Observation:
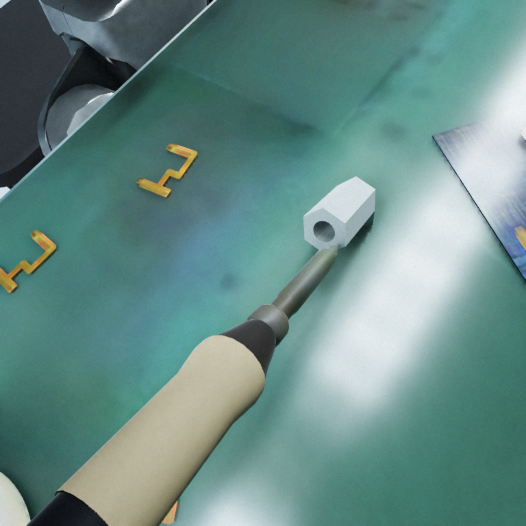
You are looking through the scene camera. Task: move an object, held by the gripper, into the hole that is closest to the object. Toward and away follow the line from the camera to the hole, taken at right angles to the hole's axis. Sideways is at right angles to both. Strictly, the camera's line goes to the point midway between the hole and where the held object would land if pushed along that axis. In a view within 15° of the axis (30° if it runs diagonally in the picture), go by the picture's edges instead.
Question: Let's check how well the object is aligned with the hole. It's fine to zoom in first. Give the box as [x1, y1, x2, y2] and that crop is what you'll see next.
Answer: [280, 180, 380, 280]
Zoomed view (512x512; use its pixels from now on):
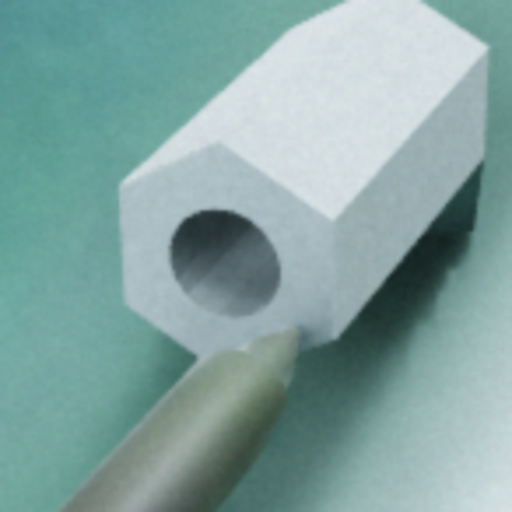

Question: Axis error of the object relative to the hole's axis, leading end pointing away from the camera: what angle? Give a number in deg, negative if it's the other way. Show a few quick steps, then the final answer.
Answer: If it were straight, the object would be seen about 36° from end-on
It's seen about 31° from end-on
Its tail end leans 36 - 31 = 5° closer to the camera, so its leading end points farther from the camera
Answer: 5
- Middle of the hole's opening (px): x=224, y=264
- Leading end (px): x=292, y=334
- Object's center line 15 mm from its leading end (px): x=221, y=416
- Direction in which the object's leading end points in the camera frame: [0.48, -0.43, 0.77]
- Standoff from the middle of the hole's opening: 2.6 mm
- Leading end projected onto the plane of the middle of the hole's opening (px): x=304, y=319
